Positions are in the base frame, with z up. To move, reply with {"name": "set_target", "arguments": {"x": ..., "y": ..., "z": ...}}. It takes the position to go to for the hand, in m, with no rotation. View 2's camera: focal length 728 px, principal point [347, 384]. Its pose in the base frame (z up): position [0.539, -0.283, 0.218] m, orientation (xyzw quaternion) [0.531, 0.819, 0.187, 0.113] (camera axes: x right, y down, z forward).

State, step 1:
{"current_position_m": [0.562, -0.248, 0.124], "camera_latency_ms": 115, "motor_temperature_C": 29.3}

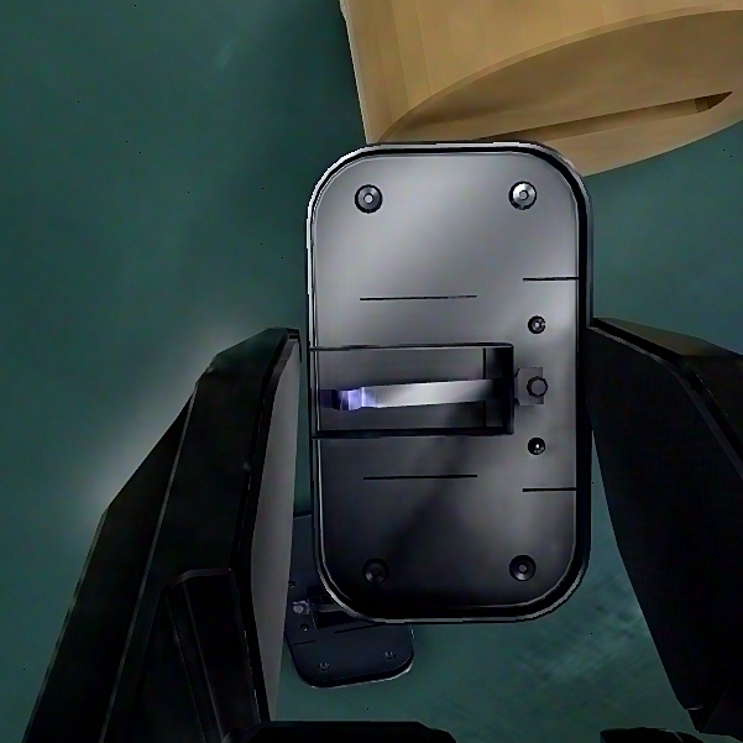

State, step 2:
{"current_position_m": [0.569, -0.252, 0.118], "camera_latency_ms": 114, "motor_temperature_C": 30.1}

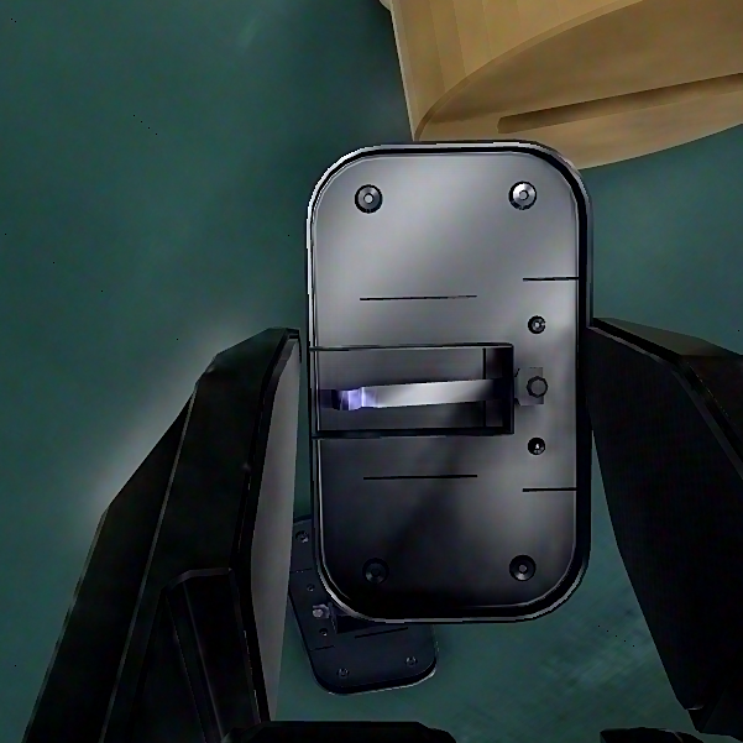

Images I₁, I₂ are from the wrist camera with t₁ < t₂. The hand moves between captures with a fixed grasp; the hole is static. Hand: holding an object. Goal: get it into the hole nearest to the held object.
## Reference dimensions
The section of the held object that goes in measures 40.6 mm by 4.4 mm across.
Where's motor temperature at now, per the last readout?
30.1 C
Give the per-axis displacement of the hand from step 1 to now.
[0.007, -0.004, -0.006]
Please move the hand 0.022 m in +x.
{"name": "set_target", "arguments": {"x": 0.591, "y": -0.252, "z": 0.118}}
